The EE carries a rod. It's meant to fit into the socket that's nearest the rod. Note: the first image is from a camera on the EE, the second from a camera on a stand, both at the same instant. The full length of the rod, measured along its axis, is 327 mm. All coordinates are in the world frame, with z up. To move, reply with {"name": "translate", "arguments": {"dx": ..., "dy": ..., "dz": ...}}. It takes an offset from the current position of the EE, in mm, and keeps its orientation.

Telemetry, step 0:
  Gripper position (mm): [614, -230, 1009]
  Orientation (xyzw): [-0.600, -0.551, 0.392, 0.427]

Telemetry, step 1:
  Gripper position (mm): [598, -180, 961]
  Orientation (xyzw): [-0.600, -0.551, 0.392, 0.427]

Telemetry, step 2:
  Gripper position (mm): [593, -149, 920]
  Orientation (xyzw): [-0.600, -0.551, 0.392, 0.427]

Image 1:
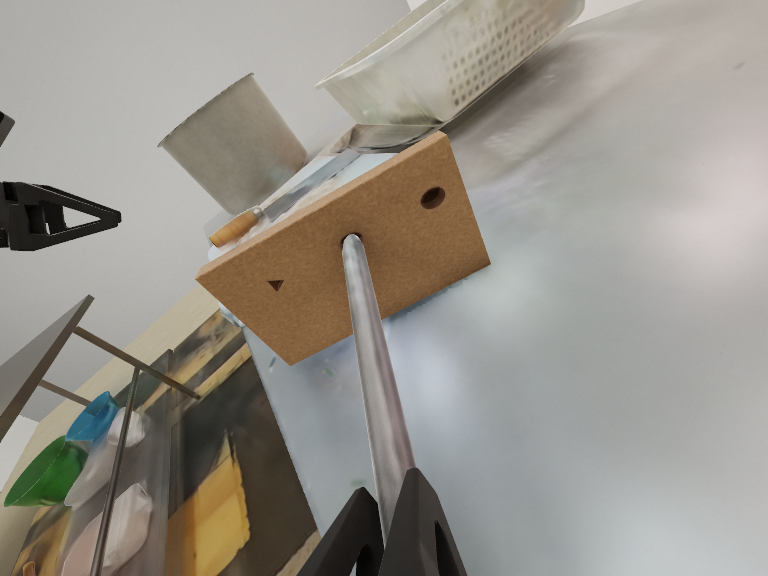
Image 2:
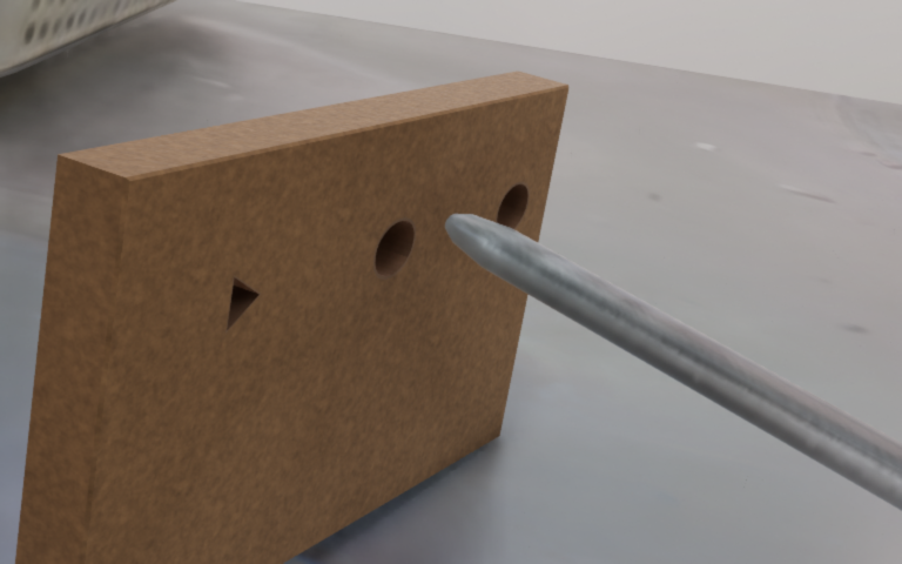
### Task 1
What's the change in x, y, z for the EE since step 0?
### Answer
[-21, 81, -89]
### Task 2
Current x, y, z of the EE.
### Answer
[593, -149, 920]
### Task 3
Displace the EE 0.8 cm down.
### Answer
{"name": "translate", "arguments": {"dx": 0, "dy": 0, "dz": -8}}
